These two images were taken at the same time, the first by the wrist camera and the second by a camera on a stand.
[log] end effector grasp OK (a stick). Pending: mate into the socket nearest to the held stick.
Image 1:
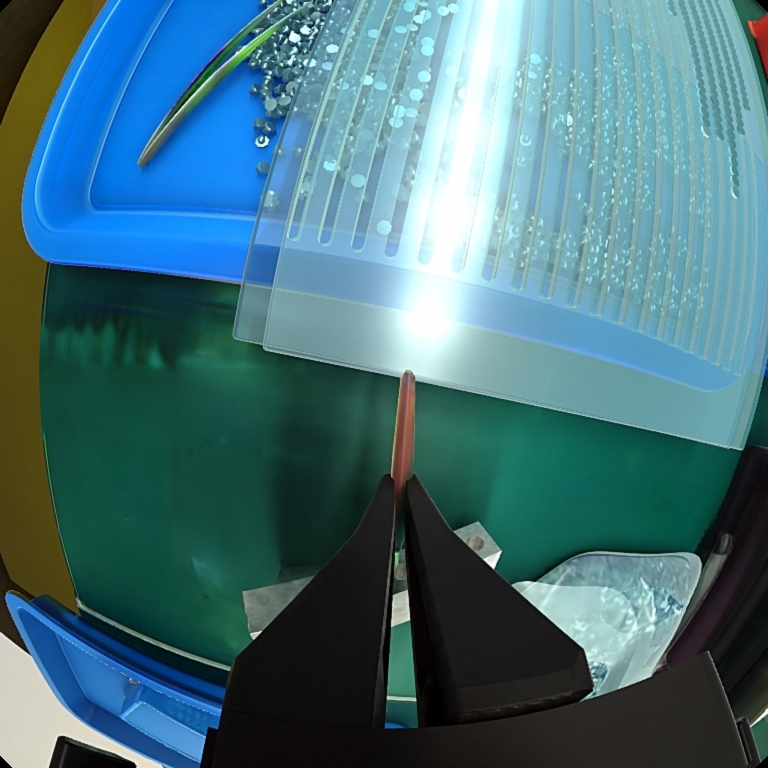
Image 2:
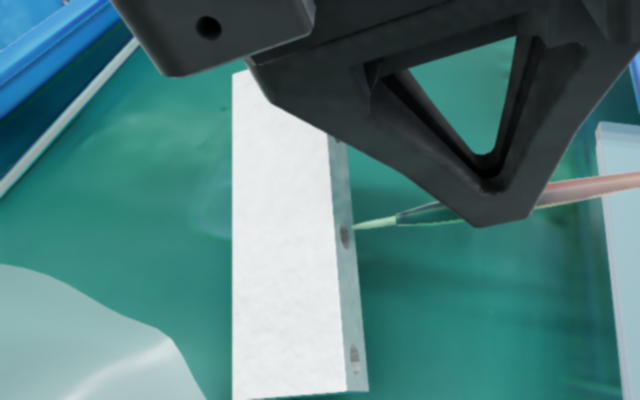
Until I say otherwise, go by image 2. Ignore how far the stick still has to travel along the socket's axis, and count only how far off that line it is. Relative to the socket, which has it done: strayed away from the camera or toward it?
away
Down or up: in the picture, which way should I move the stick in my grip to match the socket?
down
